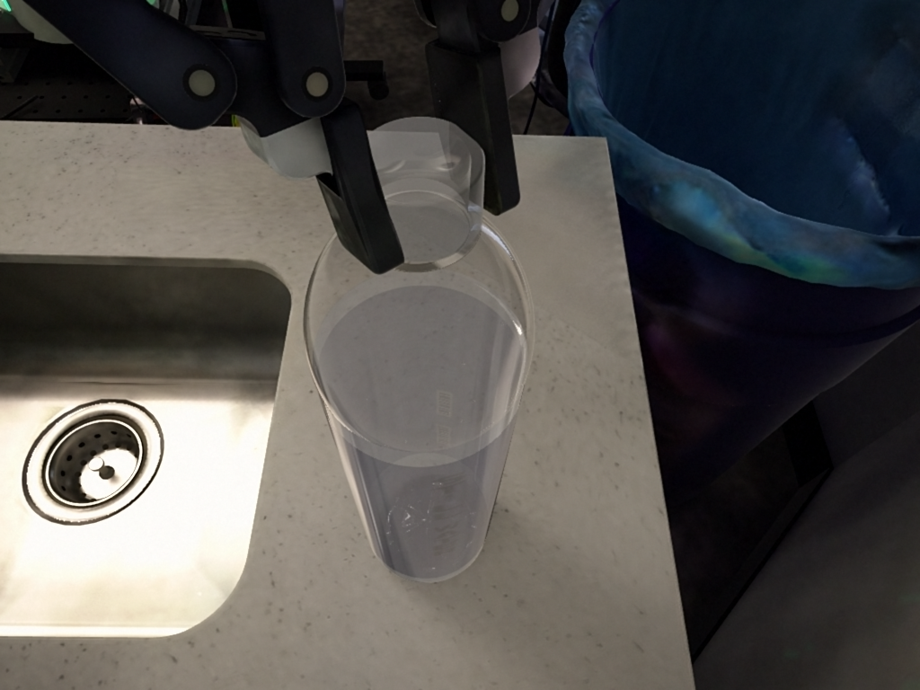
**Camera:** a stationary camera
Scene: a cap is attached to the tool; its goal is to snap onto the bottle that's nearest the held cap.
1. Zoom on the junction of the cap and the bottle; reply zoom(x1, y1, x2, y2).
zoom(320, 70, 580, 330)
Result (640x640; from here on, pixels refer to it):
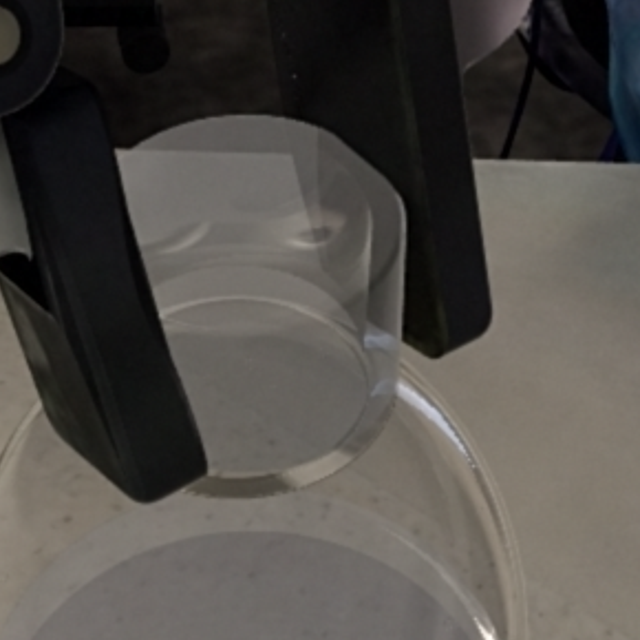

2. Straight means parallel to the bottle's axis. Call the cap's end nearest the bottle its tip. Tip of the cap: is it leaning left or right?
Right.

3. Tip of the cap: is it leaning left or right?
Right.

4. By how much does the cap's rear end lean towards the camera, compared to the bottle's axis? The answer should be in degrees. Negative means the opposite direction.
-1

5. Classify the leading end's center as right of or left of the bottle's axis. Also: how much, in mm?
1.5 mm right

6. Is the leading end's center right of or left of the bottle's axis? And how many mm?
1.5 mm right

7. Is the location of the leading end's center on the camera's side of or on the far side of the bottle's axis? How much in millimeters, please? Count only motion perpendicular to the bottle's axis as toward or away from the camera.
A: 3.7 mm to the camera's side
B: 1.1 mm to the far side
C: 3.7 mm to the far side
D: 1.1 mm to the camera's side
D

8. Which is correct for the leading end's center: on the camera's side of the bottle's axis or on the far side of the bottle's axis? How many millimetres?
1.1 mm to the camera's side
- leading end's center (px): (251, 357)
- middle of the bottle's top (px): (236, 356)
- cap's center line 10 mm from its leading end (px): (246, 281)
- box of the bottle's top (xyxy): [69, 239, 400, 486]
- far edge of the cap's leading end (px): (247, 254)
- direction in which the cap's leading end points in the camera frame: [0.00, 0.54, 0.84]

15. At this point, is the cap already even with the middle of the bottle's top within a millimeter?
yes
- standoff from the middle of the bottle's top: 0.9 mm
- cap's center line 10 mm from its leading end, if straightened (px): (249, 282)
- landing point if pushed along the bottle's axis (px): (251, 364)
